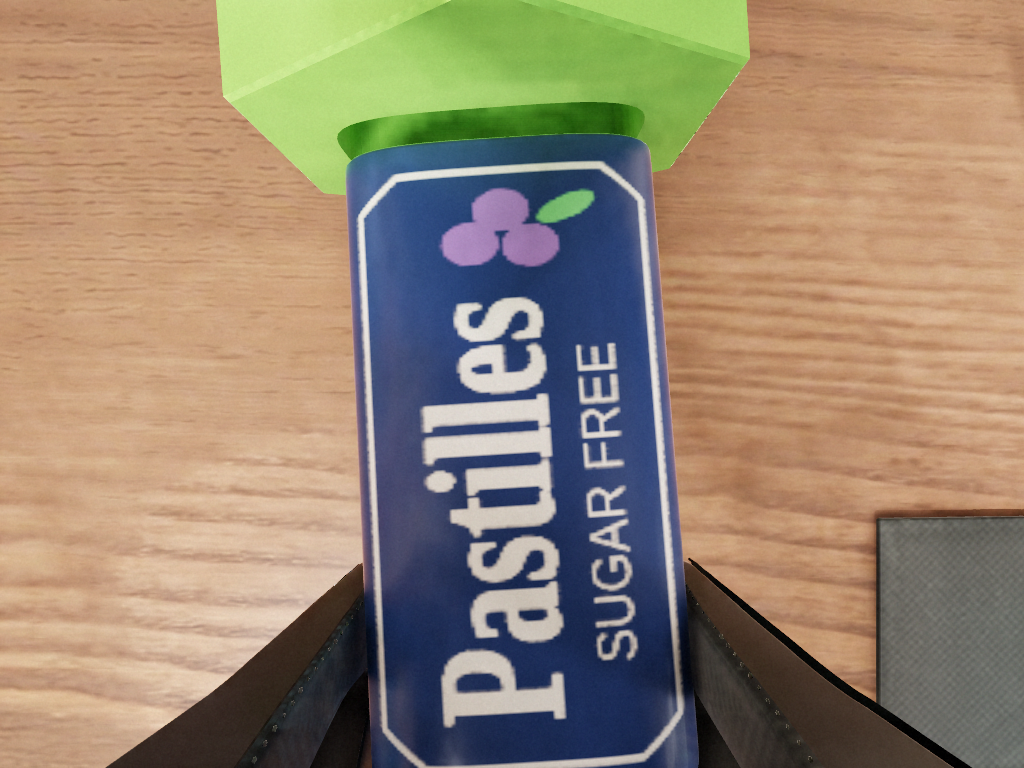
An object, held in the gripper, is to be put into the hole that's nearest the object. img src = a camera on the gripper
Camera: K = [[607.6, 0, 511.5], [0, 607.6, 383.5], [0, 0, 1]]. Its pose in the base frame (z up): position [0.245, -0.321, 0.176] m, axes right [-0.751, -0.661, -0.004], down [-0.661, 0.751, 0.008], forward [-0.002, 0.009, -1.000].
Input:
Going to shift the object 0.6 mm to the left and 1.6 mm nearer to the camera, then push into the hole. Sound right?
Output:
No. That move goes the wrong way. Swing the object's back end 4° further from the camera, pivoting on its leading end. Move the object 0.6 mm to the left and 1.6 mm further from the camera. Then push it straight in.
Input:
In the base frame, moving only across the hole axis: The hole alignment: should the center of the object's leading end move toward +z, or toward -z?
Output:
-z
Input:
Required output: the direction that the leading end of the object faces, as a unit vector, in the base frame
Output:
[0.70, -0.71, -0.08]
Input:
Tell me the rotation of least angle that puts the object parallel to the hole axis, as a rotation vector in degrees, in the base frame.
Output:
[-3, -3, 0]
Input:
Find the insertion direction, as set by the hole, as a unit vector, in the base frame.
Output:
[0.71, -0.70, 0.00]
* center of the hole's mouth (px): [492, 142]
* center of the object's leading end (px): [498, 170]
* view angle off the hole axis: 69°
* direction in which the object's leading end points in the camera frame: [-0.06, -1.00, 0.07]
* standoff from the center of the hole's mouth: 4.6 mm
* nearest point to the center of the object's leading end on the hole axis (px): [494, 174]
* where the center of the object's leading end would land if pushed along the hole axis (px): [496, 137]
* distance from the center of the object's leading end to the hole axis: 1.7 mm
